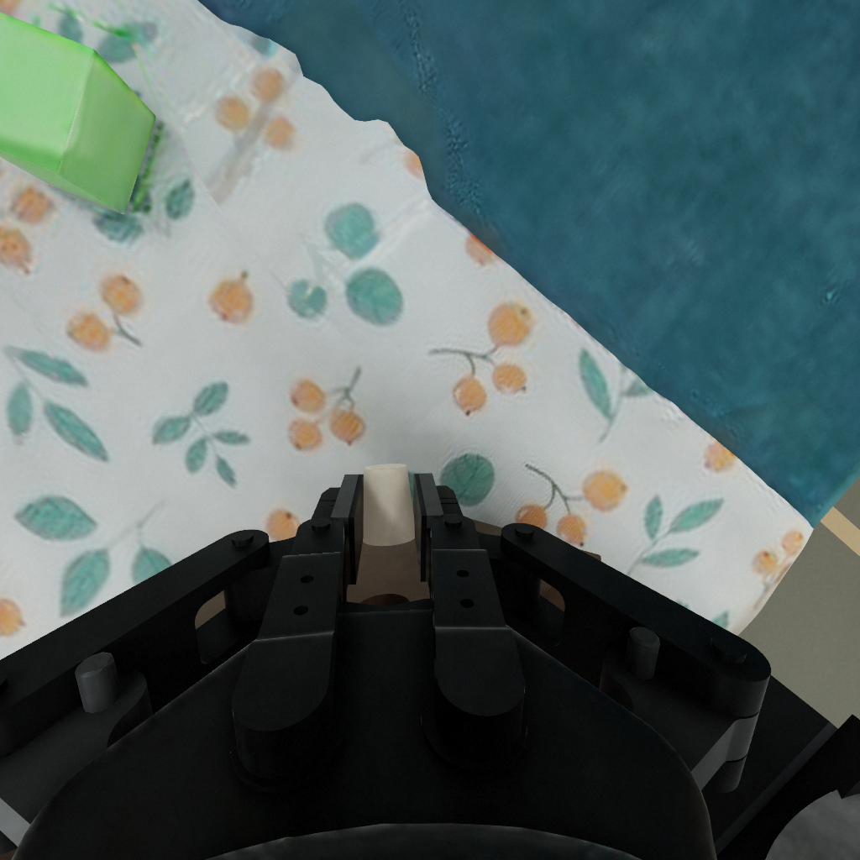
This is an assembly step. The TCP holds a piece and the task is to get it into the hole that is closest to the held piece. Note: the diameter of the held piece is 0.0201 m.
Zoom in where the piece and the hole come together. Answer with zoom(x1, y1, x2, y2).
zoom(270, 410, 500, 640)
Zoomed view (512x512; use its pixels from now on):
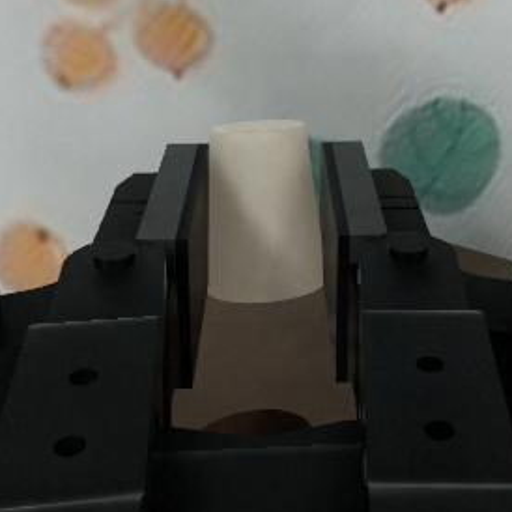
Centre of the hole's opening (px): [249, 443]
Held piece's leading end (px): [266, 285]
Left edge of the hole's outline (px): [183, 455]
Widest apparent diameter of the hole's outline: 133 px
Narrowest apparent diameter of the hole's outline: 68 px
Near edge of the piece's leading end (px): [270, 303]
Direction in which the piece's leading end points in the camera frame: [0.06, 1.00, 0.03]
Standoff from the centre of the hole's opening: 27.0 mm
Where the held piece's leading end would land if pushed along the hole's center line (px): [285, 437]
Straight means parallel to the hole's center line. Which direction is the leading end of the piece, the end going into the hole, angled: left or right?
left
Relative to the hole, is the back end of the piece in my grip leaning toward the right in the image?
Yes
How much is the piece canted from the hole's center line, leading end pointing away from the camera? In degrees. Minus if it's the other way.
-5
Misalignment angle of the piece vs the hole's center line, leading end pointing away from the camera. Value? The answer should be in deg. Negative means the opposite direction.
-5
